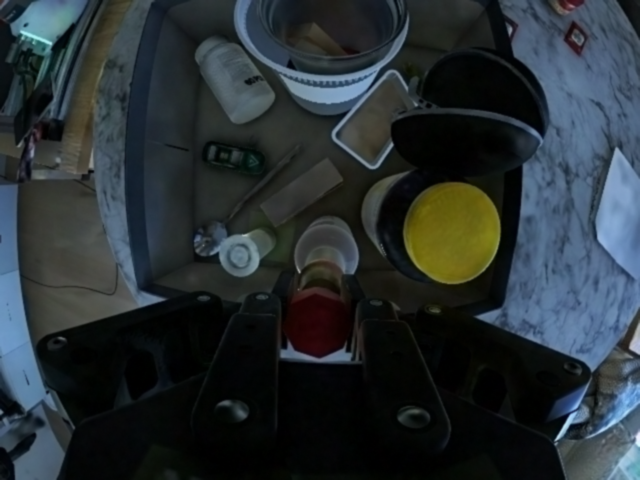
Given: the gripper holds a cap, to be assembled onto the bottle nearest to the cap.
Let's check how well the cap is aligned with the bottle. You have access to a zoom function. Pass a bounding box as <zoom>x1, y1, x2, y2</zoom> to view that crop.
<zoom>250, 240, 360, 350</zoom>
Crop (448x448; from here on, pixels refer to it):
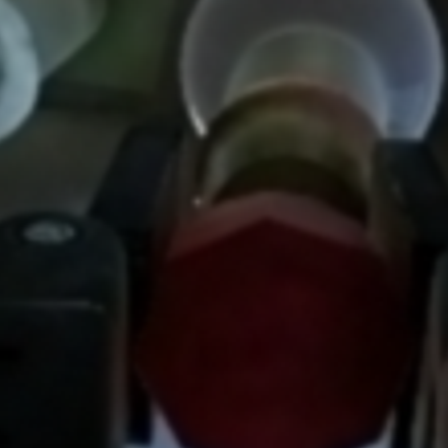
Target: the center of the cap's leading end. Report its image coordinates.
(273, 310)
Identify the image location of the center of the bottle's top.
(286, 231)
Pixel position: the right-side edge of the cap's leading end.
(393, 325)
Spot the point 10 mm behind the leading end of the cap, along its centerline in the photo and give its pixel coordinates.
(275, 339)
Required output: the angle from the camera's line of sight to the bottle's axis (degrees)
21°
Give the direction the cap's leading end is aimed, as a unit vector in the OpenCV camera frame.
[-0.02, -0.01, 1.00]
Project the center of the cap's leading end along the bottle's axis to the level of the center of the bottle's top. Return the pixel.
(285, 235)
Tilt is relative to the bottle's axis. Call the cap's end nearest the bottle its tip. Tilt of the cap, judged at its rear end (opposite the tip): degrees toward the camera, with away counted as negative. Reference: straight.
9°
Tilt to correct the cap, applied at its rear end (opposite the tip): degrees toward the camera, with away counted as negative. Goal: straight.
-9°
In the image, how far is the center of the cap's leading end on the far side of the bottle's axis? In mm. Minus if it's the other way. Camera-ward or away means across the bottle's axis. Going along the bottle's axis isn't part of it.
+0.5
